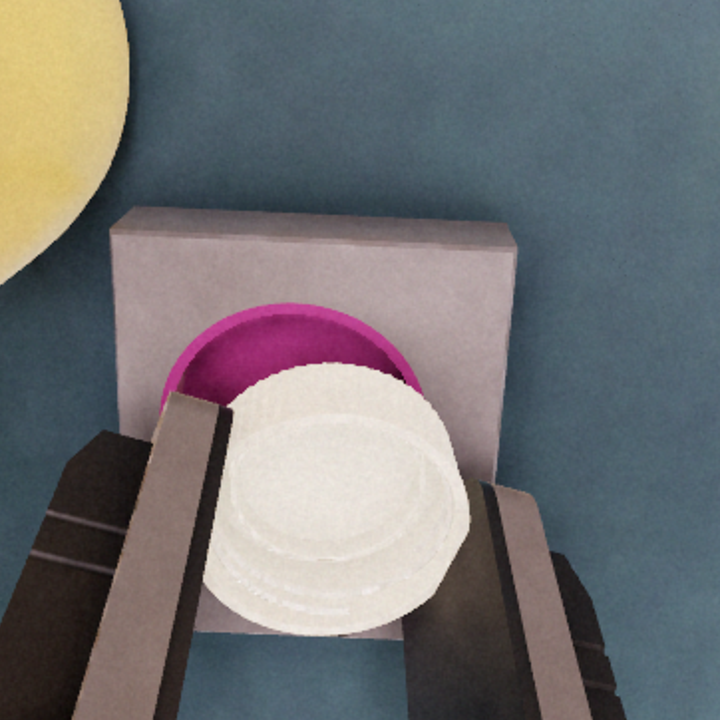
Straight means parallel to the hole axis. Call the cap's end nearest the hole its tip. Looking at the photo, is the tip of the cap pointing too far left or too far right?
It's pointing too far left.
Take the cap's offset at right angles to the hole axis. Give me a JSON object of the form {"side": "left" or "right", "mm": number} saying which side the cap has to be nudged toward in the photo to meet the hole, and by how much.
{"side": "left", "mm": 5}
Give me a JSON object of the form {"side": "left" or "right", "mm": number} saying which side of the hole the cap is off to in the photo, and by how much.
{"side": "right", "mm": 5}
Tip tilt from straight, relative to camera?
5° toward the camera.
